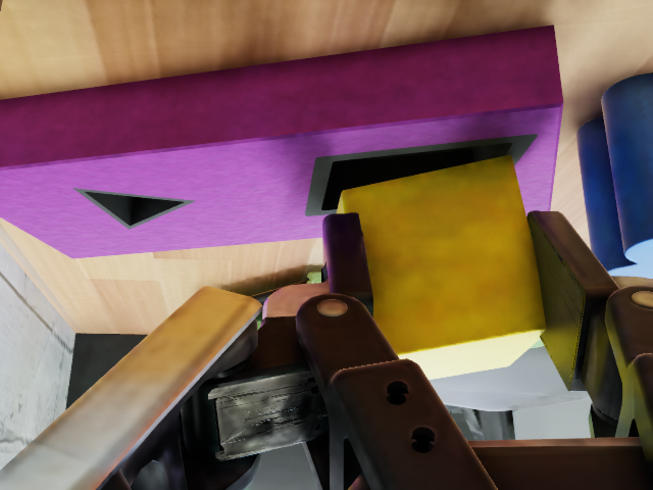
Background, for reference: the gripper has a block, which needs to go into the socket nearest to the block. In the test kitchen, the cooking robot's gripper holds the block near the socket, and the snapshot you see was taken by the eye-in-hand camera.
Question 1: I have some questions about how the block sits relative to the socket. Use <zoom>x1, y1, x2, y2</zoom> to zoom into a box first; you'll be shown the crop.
<zoom>253, 40, 653, 440</zoom>
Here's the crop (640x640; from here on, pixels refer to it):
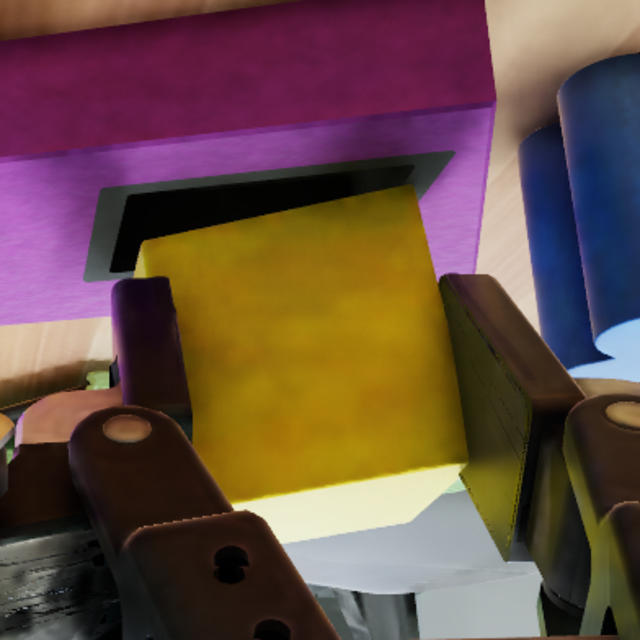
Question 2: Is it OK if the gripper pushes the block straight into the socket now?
No. Swing the block's tail end 7° left and 4° away from the camera, pivoting on its leading end. Shift the block 1 mm left and 4 mm towards the camera. Then guide it straight in.
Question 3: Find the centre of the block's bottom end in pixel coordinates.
(255, 259)
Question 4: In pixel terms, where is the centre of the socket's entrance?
(247, 224)
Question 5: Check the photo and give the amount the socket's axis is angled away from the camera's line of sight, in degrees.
66°
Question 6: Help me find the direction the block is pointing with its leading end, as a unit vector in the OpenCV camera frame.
[-0.12, -0.91, 0.40]
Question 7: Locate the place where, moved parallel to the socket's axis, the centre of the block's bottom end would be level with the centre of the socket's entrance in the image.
(254, 233)
